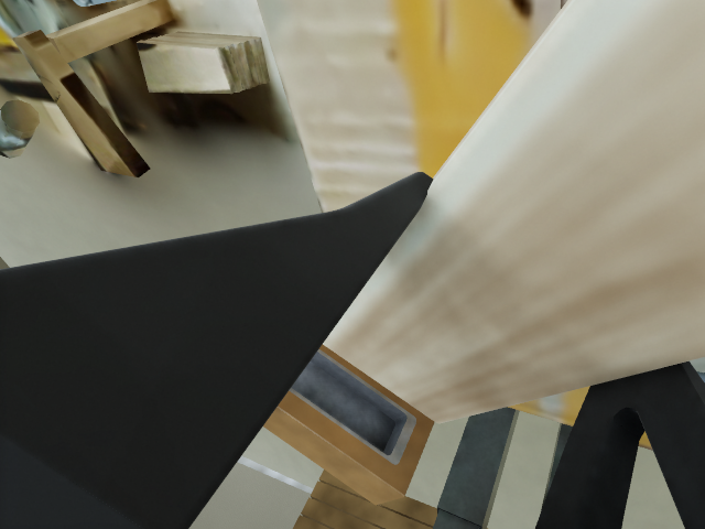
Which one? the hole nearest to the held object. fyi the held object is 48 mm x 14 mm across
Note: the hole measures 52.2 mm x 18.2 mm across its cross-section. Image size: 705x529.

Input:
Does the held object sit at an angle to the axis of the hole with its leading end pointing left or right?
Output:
Right
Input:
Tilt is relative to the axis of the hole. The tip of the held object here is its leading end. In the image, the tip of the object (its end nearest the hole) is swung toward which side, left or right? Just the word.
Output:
right
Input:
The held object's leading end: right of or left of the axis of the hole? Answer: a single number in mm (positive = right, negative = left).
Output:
0.6
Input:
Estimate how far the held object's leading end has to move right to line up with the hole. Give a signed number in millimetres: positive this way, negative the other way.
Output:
-0.6
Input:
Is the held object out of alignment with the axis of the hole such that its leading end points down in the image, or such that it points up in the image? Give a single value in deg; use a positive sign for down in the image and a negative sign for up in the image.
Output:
-8
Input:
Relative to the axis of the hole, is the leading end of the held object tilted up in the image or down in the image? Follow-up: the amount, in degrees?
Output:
Up, 8°
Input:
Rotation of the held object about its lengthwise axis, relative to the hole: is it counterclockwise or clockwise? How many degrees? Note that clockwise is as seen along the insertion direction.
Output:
0°
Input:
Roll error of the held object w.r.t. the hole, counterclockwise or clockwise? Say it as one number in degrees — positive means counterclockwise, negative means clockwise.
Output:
0
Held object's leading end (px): [386, 364]
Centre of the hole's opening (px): [343, 396]
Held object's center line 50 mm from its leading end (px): [457, 318]
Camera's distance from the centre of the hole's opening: 19.4 cm
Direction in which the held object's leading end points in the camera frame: [-0.27, 0.39, 0.88]
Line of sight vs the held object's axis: 23°
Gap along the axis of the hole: 36.5 mm
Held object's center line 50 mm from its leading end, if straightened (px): [474, 294]
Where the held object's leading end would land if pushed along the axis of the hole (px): [345, 397]
